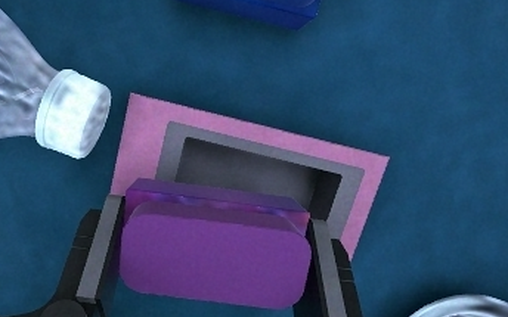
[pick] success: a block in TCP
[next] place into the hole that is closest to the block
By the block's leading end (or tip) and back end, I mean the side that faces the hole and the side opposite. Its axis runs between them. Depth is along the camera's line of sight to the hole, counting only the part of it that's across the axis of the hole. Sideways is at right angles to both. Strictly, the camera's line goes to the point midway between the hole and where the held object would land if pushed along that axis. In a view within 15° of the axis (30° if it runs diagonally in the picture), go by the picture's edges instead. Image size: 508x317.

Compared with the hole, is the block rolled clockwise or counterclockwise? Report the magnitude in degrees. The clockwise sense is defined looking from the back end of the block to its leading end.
Counterclockwise, 6°
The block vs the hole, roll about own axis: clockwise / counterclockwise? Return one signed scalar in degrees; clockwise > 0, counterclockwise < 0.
-6
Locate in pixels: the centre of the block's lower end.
(209, 223)
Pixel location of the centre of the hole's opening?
(252, 197)
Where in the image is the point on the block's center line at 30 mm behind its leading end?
(214, 255)
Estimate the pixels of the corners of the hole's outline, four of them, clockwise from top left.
(185, 136), (343, 174), (315, 253), (165, 218)
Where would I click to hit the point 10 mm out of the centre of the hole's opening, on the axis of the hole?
(257, 203)
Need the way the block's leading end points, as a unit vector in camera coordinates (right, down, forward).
[0.02, -0.21, 0.98]
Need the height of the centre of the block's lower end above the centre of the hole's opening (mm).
10.4 mm
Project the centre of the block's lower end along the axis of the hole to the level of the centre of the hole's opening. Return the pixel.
(207, 216)
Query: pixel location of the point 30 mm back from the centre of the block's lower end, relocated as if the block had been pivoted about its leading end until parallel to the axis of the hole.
(216, 254)
